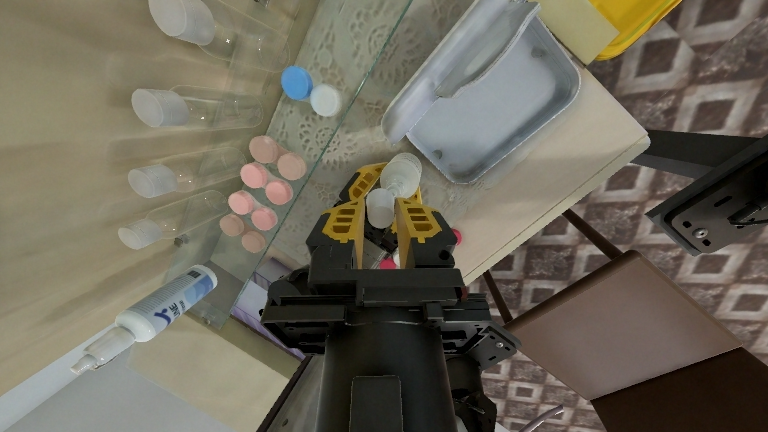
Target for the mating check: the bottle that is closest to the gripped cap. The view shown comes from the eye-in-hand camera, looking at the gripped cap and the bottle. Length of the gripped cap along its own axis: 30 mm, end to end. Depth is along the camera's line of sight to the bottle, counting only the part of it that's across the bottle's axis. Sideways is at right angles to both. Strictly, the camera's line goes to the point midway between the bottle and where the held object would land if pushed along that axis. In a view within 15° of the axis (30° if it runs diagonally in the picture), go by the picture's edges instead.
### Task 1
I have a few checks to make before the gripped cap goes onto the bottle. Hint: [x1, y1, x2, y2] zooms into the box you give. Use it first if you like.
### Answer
[320, 150, 420, 250]
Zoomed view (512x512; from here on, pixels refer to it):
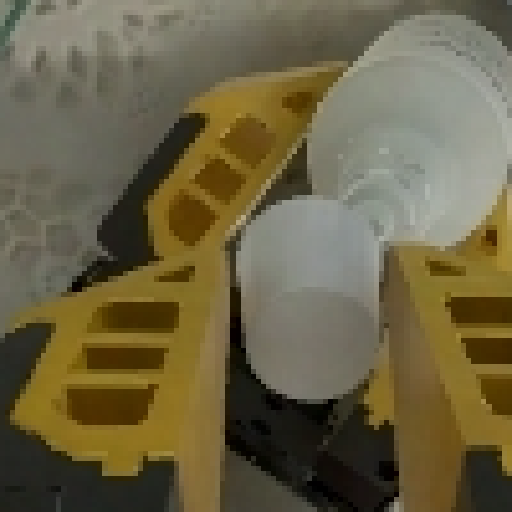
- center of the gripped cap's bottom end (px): (309, 262)
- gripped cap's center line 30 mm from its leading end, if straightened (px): (269, 332)
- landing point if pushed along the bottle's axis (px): (323, 236)
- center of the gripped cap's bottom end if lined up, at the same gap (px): (356, 256)
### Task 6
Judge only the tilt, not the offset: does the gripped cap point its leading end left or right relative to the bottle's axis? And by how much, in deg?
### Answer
left, 13°
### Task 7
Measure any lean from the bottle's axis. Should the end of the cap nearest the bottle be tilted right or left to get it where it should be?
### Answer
right
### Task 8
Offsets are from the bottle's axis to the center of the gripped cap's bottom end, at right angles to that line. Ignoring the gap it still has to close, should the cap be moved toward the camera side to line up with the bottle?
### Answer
Yes
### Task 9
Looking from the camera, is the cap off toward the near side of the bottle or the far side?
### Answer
Far side
